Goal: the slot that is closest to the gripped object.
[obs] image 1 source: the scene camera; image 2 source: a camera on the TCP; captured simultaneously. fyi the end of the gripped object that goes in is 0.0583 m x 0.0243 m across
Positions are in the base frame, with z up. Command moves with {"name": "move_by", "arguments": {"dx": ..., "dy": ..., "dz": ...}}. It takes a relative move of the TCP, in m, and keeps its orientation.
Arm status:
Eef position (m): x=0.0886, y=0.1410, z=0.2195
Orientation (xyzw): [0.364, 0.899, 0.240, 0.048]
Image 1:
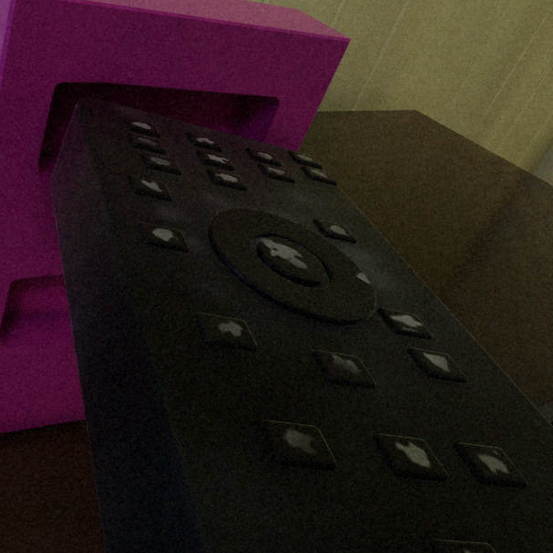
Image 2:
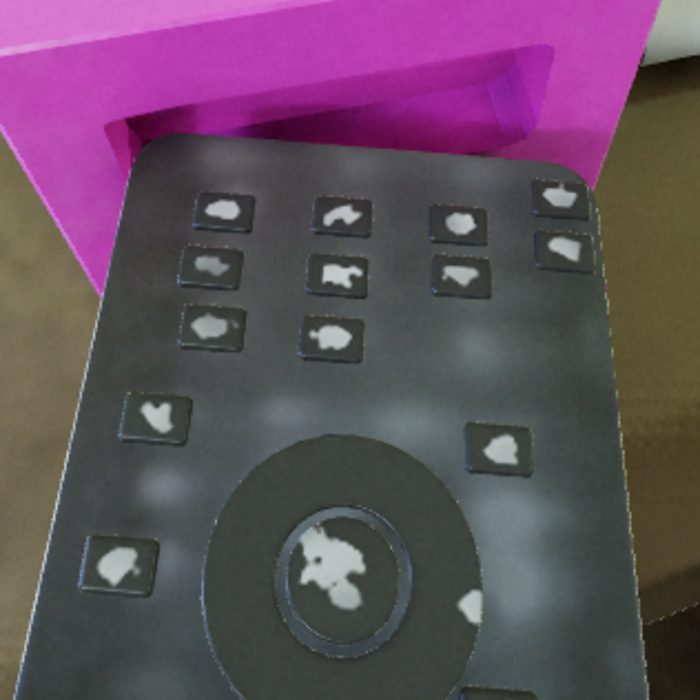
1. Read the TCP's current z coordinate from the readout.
0.2195 m
